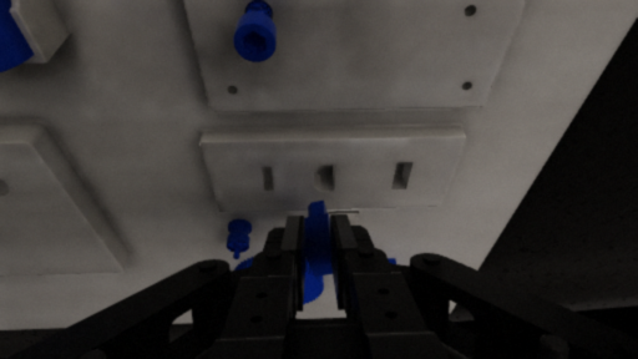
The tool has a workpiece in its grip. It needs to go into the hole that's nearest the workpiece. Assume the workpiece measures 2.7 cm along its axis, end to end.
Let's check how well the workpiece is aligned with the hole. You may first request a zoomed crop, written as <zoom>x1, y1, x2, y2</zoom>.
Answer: <zoom>220, 120, 390, 290</zoom>
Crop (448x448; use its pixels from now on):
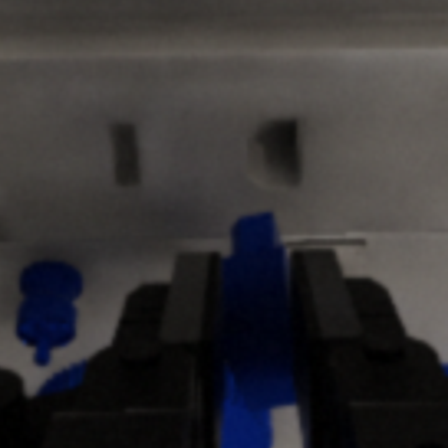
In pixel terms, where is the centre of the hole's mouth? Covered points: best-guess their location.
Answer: [275, 155]
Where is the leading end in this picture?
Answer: [262, 246]
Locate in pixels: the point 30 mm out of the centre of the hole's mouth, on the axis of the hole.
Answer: [285, 291]
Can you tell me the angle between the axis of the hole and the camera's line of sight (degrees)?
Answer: 47.9°
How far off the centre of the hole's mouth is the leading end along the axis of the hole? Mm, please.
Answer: 15 mm
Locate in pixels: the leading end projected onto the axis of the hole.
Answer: [279, 219]
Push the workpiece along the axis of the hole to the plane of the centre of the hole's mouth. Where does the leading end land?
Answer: [258, 183]
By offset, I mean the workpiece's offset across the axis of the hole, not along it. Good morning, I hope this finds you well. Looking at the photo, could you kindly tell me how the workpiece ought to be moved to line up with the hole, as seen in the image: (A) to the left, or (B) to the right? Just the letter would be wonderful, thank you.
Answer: B
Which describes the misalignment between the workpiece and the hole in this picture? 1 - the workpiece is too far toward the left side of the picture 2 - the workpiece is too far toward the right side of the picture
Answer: 1
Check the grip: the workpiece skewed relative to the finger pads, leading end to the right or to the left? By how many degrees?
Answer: Left, 0.3°
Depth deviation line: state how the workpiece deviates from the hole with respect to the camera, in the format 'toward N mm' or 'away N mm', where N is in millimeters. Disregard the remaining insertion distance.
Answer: away 7 mm
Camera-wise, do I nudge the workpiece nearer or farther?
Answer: nearer
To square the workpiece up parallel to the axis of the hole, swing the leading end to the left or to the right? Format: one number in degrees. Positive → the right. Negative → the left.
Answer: -0.1
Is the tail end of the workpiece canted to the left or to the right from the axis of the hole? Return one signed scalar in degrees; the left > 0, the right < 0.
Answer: 0.1
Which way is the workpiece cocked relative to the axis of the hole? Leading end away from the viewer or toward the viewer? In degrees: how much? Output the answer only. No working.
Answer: Away, 5.2°
